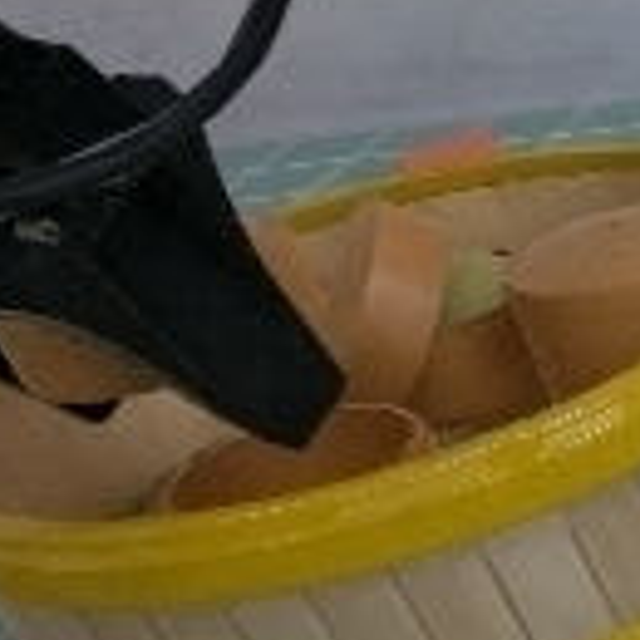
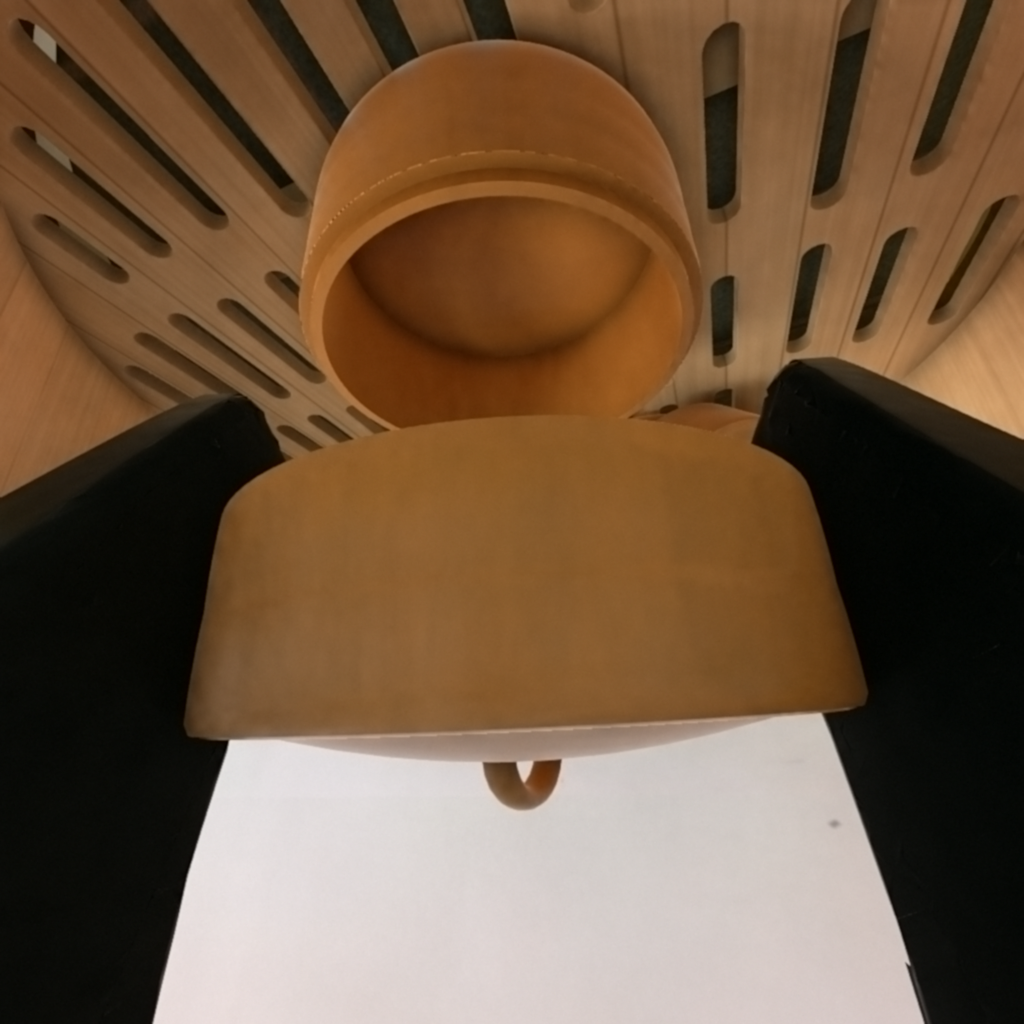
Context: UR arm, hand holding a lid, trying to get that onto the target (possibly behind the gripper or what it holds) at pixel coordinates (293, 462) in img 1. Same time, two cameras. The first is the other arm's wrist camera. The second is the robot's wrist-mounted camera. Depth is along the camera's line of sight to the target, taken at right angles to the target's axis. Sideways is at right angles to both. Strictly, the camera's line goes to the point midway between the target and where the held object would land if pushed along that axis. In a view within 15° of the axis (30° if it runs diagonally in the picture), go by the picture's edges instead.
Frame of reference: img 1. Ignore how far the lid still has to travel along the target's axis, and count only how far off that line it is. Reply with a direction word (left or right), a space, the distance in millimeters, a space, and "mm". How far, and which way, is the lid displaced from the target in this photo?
left 7.0 mm
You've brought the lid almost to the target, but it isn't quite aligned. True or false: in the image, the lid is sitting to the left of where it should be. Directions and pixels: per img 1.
True
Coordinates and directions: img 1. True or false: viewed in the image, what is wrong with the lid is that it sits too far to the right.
False
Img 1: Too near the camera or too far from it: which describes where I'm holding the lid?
Too near the camera.
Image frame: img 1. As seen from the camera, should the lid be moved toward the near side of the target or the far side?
far
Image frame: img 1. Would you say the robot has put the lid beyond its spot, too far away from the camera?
No
